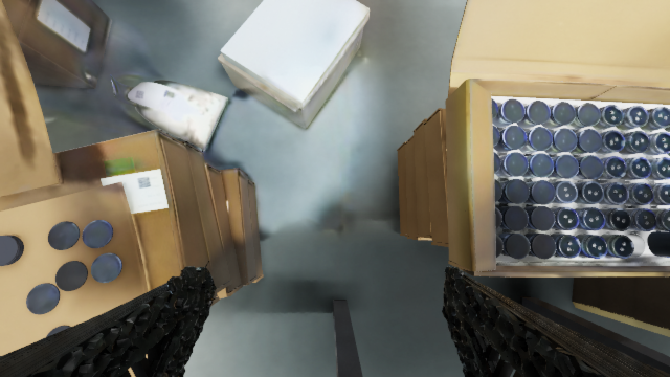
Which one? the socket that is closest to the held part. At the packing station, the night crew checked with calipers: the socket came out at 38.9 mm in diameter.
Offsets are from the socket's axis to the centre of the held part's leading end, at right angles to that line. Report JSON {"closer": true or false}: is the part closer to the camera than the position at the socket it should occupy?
{"closer": false}
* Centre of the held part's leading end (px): [656, 243]
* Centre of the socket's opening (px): [634, 245]
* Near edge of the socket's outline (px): [622, 243]
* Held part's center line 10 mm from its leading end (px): [665, 243]
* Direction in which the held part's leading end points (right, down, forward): [-0.15, 0.16, 0.98]
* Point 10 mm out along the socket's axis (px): [641, 246]
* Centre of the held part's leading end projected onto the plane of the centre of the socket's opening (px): [638, 241]
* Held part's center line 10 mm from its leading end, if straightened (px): [664, 244]
